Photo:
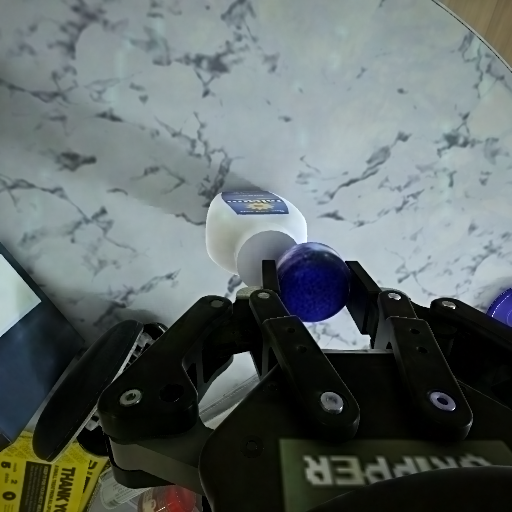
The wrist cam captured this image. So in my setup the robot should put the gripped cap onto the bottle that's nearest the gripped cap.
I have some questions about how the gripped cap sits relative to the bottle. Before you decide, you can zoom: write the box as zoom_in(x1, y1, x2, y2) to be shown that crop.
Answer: zoom_in(200, 170, 420, 390)
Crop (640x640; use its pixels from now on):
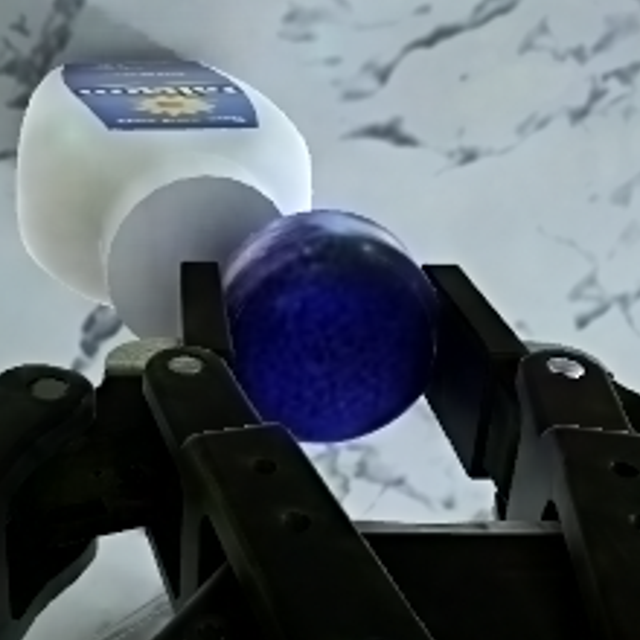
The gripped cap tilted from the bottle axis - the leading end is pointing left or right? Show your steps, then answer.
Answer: Leading end at [315, 310]
10 mm back along its center line: [325, 334]
If it were straight, that would be at [331, 332]
The difference has a component of 6.4 px left
At about 5.53 px/mm, that's 6.4 / 5.53 = 1.2 mm
Its rear end leans asin(1.2 / 10) = 7° that way, so its leading end points right
=> right
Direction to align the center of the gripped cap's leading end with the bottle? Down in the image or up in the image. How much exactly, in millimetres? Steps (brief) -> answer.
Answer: Leading end at [315, 310], bottle at [202, 268]
Gap along the axis ≈ 7.9 mm
Pushed straight on, it lands at [303, 294]
Its miss has a component of 31.0 px down in the image
Scale that way ≈ 4.89 px/mm
Offset = 31.0 / 4.89 = 6.3 mm
=> up, 6.3 mm
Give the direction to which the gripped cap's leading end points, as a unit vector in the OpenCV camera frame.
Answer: [-0.02, -0.36, 0.93]
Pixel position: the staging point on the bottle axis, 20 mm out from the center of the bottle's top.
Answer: [222, 309]
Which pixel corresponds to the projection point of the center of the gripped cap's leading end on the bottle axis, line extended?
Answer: [209, 283]
